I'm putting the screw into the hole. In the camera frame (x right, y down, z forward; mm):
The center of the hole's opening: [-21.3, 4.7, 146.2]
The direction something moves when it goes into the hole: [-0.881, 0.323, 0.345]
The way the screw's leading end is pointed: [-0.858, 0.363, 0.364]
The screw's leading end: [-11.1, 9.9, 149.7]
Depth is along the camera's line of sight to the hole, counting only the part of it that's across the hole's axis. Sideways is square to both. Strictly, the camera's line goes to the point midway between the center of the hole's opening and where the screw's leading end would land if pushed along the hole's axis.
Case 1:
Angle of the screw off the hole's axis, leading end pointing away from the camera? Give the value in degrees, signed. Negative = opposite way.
1.2
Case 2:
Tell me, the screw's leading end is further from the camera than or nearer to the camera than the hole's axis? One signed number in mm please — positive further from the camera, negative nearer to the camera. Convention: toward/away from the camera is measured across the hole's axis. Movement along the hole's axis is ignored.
6.0
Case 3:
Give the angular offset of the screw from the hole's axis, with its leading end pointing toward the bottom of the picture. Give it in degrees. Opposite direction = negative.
2.6
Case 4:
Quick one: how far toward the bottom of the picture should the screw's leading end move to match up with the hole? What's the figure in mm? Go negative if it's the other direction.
-8.3
